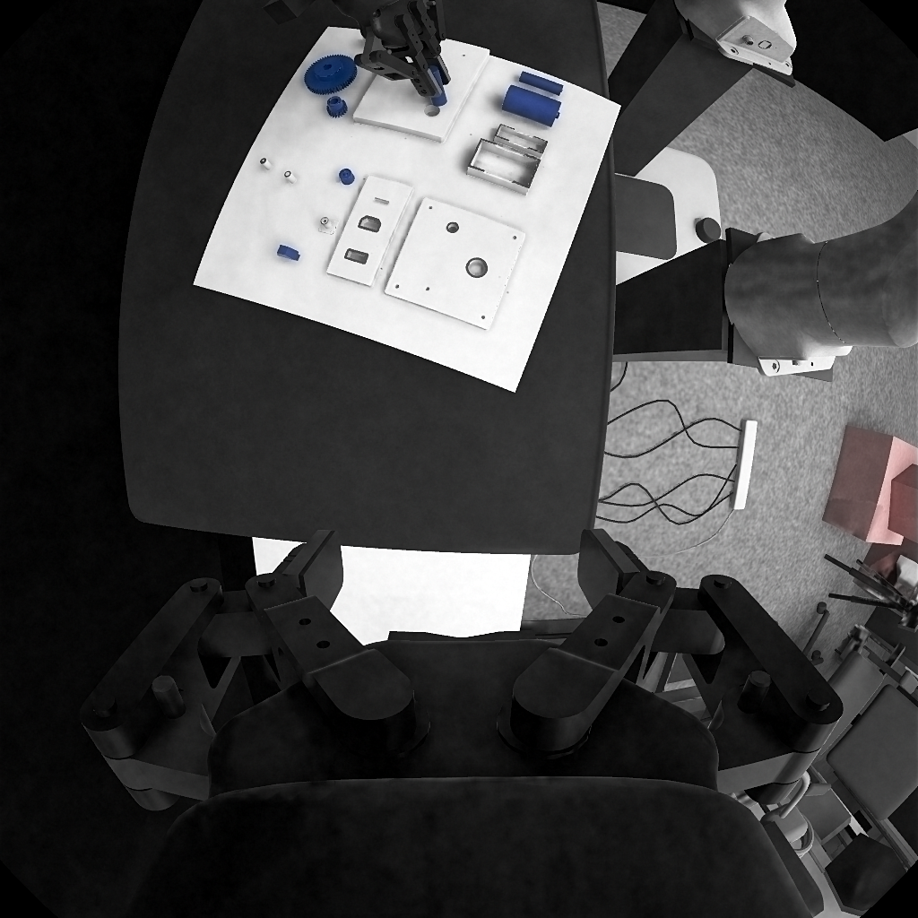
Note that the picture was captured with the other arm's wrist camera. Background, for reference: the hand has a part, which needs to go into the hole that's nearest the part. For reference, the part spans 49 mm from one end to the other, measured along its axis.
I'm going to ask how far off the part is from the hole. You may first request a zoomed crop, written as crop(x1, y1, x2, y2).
crop(400, 60, 500, 160)
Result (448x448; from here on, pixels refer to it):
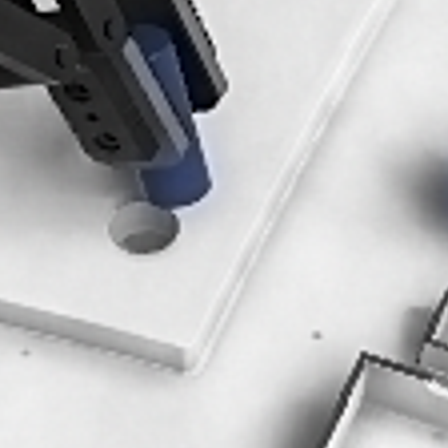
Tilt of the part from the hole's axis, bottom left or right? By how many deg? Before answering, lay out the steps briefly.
Bottom at (178, 189)
10 mm back along its center line: (169, 161)
If it were straight, that would be at (177, 166)
The difference has a component of 7.5 px left
At about 4.32 px/mm, that's 7.5 / 4.32 = 1.7 mm
Its top leans asin(1.7 / 10) = 10° that way, so its bottom points right
Final answer: 10° right
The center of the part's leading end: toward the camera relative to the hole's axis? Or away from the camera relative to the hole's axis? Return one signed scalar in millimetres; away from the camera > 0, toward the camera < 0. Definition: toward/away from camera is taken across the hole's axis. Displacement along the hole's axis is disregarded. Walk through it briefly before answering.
Bottom at (178, 189), hole at (143, 227)
Gap along the axis ≈ 7.6 mm
Pushed straight in, it lands at (178, 206)
Its miss has a component of 19.2 px away from the camera
Scale that way ≈ 3.04 px/mm
Offset = 19.2 / 3.04 = 6.3 mm
Final answer: 6.3
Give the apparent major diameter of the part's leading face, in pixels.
68
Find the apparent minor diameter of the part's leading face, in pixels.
39
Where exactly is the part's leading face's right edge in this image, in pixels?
(211, 183)
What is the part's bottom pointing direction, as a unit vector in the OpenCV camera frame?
[0.16, 0.00, 0.99]
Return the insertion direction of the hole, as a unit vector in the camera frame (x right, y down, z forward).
[-0.02, -0.21, 0.98]
